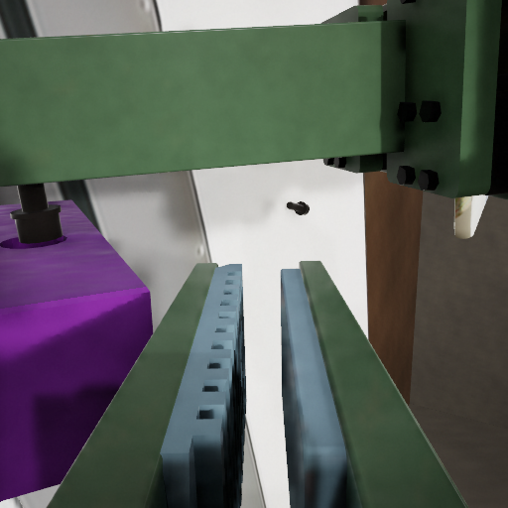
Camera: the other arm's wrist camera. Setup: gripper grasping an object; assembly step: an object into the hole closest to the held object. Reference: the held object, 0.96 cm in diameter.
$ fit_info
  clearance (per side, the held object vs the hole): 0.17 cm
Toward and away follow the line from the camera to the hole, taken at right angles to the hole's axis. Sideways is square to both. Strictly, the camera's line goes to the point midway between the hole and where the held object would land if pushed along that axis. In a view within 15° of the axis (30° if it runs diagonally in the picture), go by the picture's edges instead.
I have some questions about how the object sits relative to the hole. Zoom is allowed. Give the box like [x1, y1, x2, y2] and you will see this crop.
[0, 130, 160, 290]
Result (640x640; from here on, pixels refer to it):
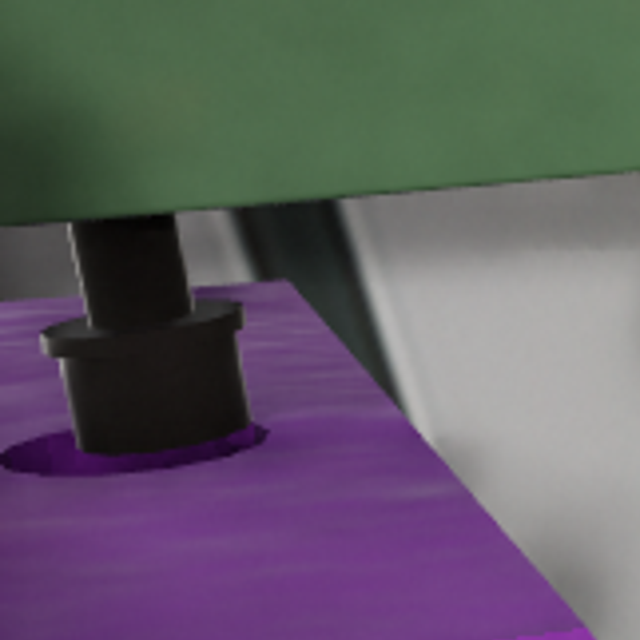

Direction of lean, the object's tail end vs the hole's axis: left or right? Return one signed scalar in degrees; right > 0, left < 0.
-4

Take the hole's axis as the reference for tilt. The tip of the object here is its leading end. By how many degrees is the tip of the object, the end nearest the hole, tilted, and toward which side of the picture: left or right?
4° to the right
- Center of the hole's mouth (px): (135, 445)
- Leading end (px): (166, 433)
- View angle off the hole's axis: 78°
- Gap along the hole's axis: 0.5 mm
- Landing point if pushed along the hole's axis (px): (168, 443)
